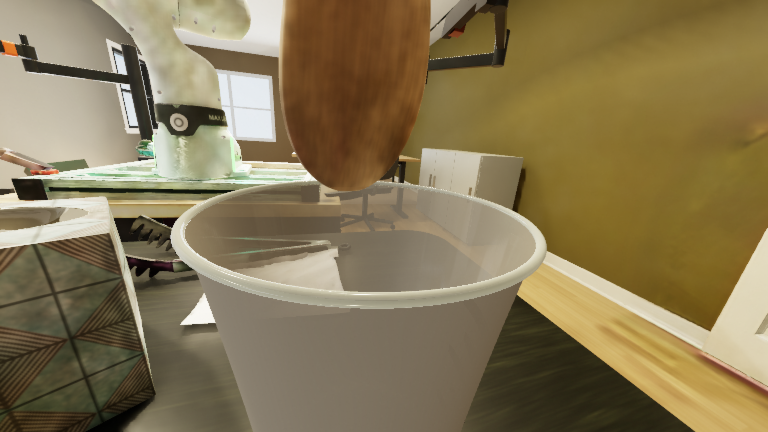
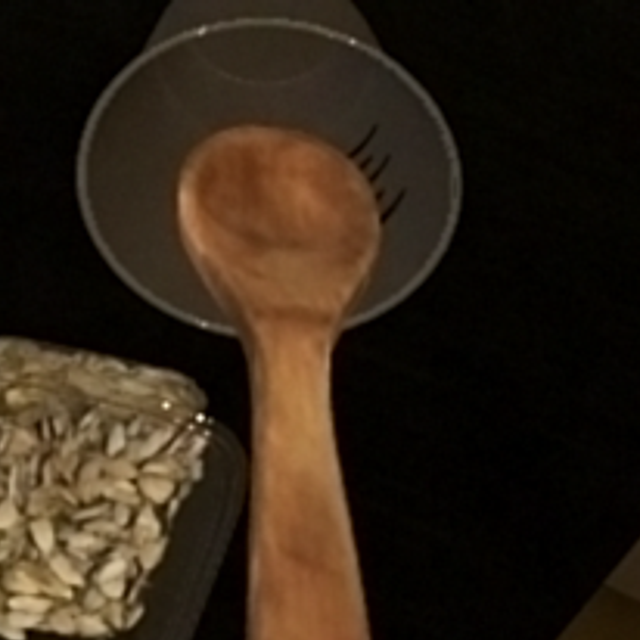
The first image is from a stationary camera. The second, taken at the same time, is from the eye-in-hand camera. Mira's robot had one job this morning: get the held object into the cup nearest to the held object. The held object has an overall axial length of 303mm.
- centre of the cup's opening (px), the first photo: (370, 205)
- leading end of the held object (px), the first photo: (346, 190)
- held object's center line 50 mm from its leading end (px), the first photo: (358, 30)
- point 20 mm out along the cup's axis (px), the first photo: (373, 140)
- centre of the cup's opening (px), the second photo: (269, 188)
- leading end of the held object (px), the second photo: (271, 136)
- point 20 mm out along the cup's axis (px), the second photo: (270, 217)
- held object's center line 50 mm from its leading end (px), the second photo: (280, 222)
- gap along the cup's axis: 2 mm
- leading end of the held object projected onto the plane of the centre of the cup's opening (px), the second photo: (271, 134)
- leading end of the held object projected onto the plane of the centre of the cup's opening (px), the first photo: (346, 194)

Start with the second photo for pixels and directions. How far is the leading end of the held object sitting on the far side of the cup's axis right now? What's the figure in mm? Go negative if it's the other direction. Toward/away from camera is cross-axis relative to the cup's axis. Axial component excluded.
-16

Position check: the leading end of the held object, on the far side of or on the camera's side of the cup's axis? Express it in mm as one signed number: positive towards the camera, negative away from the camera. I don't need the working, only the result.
16

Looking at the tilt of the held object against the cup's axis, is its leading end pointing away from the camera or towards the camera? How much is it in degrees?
towards, 4°

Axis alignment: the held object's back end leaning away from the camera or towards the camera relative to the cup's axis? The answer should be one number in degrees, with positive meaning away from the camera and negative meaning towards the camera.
4

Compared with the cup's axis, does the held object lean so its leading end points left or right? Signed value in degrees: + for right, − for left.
-1

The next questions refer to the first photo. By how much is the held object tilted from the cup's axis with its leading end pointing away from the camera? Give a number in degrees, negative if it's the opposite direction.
2
